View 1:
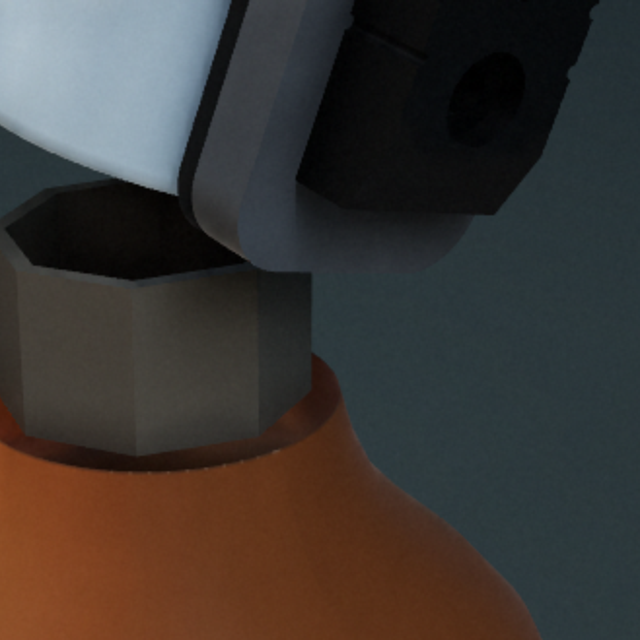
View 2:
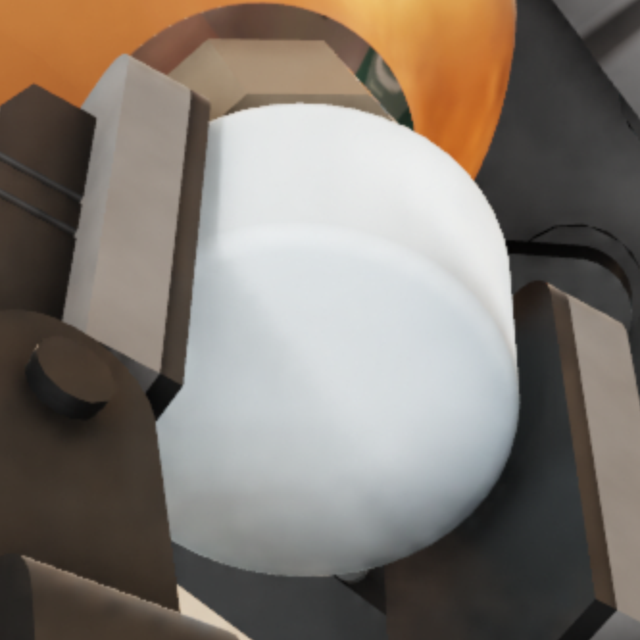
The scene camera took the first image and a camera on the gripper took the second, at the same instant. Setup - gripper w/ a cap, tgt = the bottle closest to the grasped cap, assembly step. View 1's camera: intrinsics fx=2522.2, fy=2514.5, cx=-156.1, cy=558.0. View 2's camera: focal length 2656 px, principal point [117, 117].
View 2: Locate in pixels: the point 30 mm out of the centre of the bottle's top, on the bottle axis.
[407, 411]
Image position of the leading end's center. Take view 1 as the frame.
[156, 142]
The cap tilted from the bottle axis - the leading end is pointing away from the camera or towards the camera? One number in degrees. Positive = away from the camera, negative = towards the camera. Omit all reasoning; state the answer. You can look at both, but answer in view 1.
-5
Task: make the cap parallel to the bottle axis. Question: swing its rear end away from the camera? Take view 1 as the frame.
No
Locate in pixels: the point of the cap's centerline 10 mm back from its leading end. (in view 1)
[197, 10]
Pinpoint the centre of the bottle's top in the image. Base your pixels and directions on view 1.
[146, 225]
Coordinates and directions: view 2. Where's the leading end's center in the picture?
[303, 271]
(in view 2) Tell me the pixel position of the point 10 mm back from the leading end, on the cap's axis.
[300, 353]
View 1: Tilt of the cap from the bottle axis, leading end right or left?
Left
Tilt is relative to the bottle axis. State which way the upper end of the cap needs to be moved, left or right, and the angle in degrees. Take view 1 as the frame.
Left, 18 degrees
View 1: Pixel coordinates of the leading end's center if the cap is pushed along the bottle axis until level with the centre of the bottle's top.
[158, 227]
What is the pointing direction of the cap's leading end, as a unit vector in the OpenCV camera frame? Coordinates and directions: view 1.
[-0.25, 0.88, 0.41]
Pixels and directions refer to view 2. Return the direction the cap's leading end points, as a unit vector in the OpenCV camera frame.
[0.08, -0.52, 0.85]
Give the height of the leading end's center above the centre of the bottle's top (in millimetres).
7
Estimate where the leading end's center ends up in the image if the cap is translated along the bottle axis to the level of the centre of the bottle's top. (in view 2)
[281, 237]
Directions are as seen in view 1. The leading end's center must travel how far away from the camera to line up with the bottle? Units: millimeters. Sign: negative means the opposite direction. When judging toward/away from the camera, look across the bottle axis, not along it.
0
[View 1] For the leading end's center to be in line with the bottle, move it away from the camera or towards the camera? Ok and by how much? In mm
0 mm
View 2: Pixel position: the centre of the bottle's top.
[294, 236]
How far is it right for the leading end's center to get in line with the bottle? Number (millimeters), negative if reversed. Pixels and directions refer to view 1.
-1
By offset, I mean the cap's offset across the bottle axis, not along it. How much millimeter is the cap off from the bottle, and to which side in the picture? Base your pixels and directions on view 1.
1 mm to the right
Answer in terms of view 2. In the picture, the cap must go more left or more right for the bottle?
More right
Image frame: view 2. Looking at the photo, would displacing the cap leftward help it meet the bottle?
No
